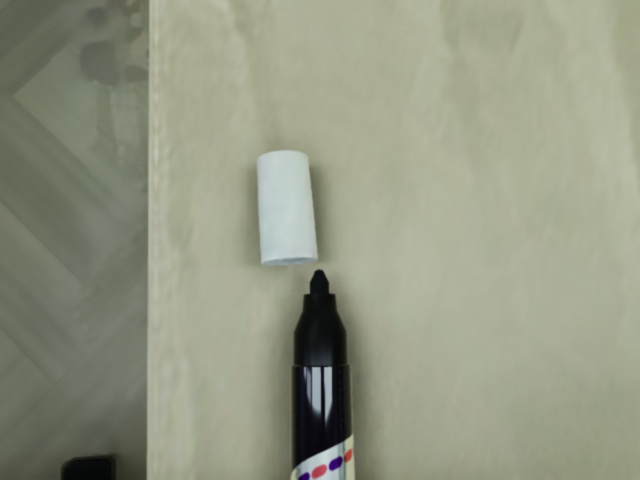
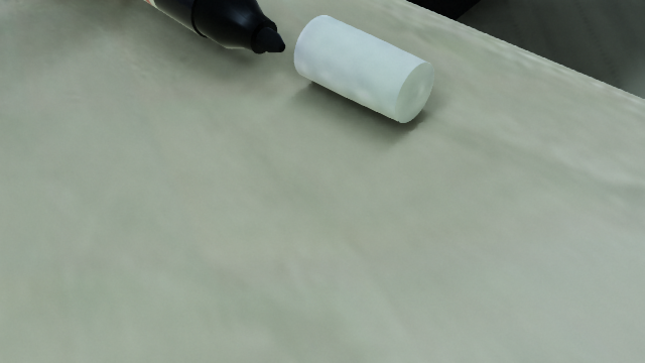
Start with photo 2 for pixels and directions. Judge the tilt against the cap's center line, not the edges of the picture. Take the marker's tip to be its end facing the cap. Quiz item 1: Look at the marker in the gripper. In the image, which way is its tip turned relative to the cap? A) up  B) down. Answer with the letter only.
B
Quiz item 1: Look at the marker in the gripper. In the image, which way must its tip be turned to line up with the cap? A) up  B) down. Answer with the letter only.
A
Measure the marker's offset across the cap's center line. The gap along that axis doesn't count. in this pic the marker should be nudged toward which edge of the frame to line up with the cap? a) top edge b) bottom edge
a
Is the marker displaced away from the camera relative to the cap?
No
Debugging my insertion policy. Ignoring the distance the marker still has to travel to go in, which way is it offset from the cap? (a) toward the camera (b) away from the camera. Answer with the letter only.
a
